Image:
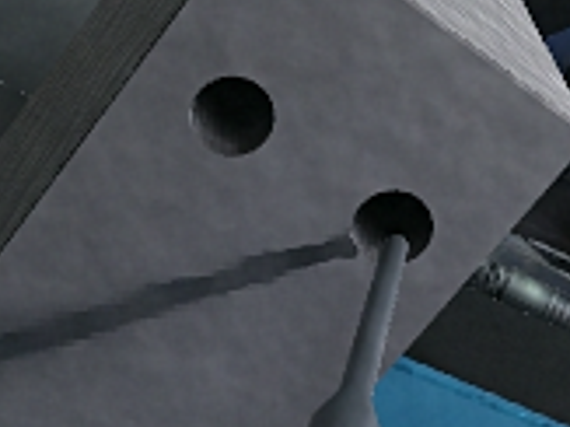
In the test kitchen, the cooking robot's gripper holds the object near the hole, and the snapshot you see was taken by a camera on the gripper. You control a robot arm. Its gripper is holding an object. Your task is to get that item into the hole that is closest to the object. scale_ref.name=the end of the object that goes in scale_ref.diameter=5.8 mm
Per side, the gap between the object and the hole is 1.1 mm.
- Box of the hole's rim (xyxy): [351, 190, 433, 265]
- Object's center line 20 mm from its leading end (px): (366, 350)
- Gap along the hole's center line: 4.0 mm
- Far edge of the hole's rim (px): (399, 264)
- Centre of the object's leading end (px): (395, 245)
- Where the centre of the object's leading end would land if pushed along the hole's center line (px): (392, 228)
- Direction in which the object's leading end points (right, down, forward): [0.17, -0.47, 0.86]
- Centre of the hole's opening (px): (392, 228)
